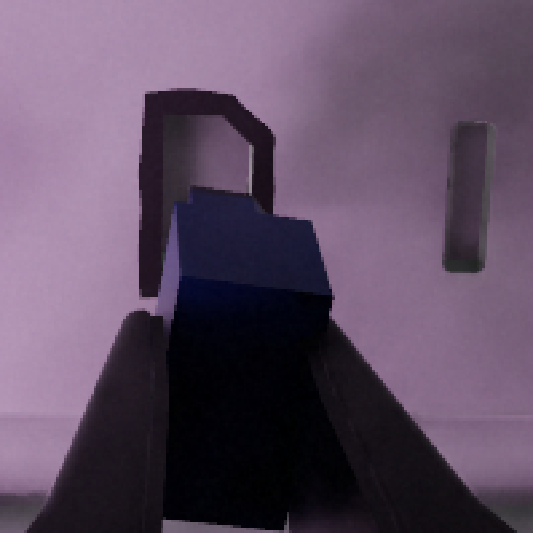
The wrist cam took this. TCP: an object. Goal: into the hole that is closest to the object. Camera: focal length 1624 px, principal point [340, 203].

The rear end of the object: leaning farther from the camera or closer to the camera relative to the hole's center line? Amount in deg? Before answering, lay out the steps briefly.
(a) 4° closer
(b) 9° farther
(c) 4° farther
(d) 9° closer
Leading end at [217, 274]
20 mm back along its center line: [229, 370]
If it were straight, that would be at [222, 355]
The difference has a component of 16.5 px farther from the camera
At about 11.42 px/mm, that's 16.5 / 11.42 = 1.4 mm
Its rear end leans asin(1.4 / 20) = 4° that way, so its leading end points closer to the camera
So: c
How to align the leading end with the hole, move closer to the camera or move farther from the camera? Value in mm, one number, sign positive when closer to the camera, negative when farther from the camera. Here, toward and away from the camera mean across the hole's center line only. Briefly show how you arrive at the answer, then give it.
Leading end at [217, 274], hole at [207, 197]
Gap along the axis ≈ 24.7 mm
Pushed straight in, it lands at [212, 198]
Its miss has a component of 1.0 px farther from the camera
Scale that way ≈ 8.93 px/mm
Offset = 1.0 / 8.93 = 0.1 mm
So: 0.1
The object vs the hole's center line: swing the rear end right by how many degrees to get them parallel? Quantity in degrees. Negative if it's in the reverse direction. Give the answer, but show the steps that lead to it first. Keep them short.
Leading end at [217, 274]
20 mm back along its center line: [229, 370]
If it were straight, that would be at [222, 355]
The difference has a component of 6.1 px right
At about 12.33 px/mm, that's 6.1 / 12.33 = 0.5 mm
Its rear end leans asin(0.5 / 20) = 1° that way, so its leading end points left
So: -1
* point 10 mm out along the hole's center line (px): [208, 225]
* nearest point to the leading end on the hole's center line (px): [211, 273]
